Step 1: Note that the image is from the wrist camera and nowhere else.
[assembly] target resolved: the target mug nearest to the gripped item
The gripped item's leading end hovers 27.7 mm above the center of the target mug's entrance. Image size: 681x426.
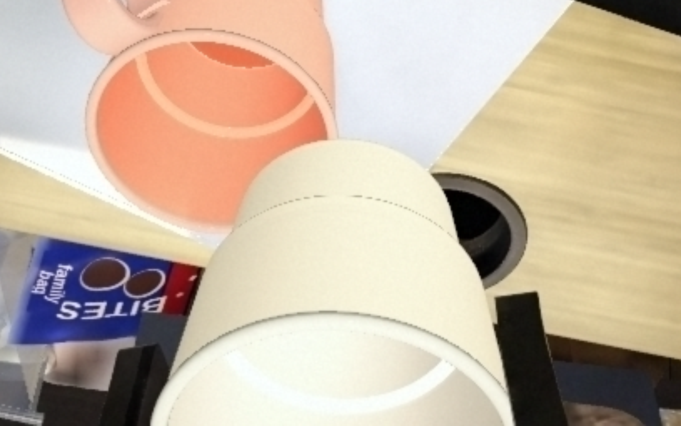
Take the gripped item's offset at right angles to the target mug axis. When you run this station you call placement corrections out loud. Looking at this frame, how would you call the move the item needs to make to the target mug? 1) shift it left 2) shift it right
1
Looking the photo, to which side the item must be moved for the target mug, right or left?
Left
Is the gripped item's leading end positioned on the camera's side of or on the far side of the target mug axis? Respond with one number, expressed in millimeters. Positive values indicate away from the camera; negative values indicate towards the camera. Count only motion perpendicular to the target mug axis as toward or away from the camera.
-4.8
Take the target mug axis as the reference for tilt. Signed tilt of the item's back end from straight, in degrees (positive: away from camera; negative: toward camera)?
-6.4°
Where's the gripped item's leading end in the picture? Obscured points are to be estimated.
(344, 225)
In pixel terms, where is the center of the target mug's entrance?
(210, 142)
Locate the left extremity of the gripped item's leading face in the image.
(240, 209)
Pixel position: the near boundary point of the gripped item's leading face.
(362, 136)
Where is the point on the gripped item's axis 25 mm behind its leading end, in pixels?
(341, 299)
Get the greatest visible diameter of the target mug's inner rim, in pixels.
235
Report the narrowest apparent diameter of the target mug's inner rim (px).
180
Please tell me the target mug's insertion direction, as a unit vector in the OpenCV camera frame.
[0.08, -0.63, 0.78]
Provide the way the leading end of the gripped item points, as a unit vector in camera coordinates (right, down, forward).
[0.06, -0.54, 0.84]
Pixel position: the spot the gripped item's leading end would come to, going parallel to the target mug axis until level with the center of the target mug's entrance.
(349, 147)
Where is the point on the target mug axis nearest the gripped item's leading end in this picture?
(192, 218)
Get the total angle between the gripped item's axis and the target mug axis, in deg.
6.4
